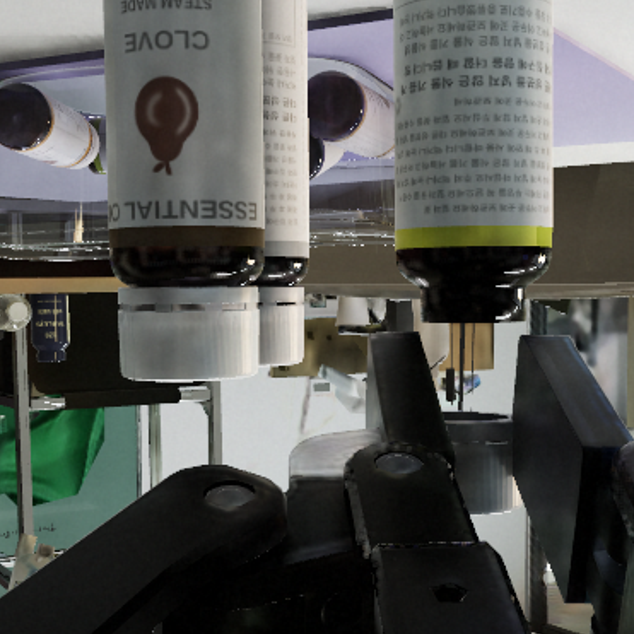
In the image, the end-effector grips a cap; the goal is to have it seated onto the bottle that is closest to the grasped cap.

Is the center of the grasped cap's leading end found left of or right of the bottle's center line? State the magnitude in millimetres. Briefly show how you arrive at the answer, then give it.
Leading end at (455, 416), bottle at (473, 321)
Gap along the axis ≈ 14.6 mm
Pushed straight on, it lands at (455, 321)
Its miss has a component of 17.9 px left
Scale that way ≈ 6.57 px/mm
Offset = 17.9 / 6.57 = 2.7 mm
=> 2.7 mm left
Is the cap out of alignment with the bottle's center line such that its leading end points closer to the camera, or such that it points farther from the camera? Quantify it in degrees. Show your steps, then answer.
Leading end at (455, 416)
10 mm back along its center line: (454, 480)
If it were straight, that would be at (455, 480)
The difference has a component of 0.3 px closer to the camera
At about 1.06 px/mm, that's 0.3 / 1.06 = 0.3 mm
Its rear end leans asin(0.3 / 10) = 2° that way, so its leading end points farther from the camera
=> 2 degrees farther
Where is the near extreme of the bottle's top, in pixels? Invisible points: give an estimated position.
(473, 323)
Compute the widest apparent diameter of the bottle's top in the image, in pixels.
105
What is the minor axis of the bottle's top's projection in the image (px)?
3
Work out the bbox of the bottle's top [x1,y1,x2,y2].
[421, 320, 526, 323]
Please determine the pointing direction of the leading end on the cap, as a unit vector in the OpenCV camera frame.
[0.01, -1.00, -0.05]
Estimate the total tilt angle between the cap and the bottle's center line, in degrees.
2
